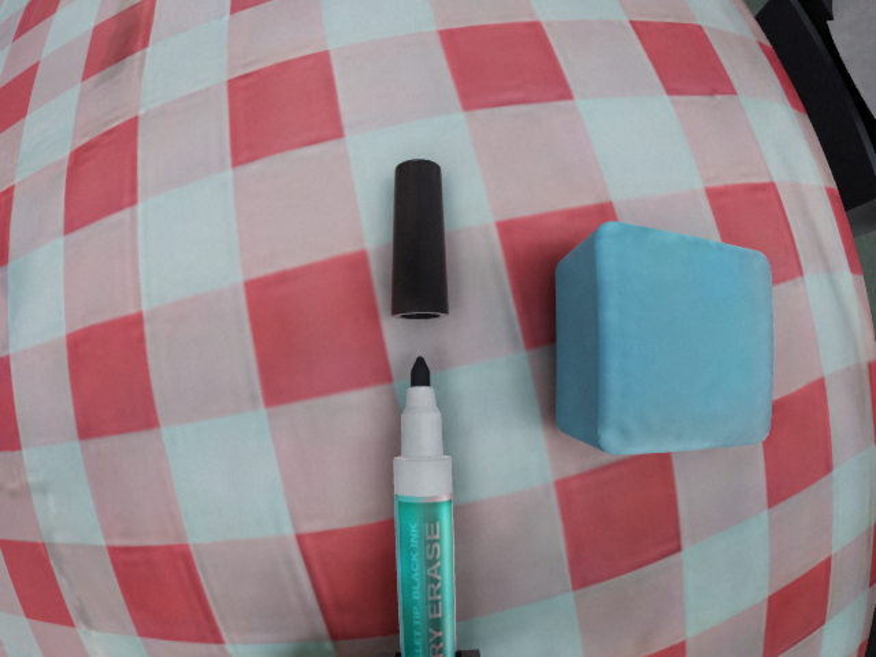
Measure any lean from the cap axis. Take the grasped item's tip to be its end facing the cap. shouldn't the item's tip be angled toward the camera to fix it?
yes

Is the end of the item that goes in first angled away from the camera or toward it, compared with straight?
away
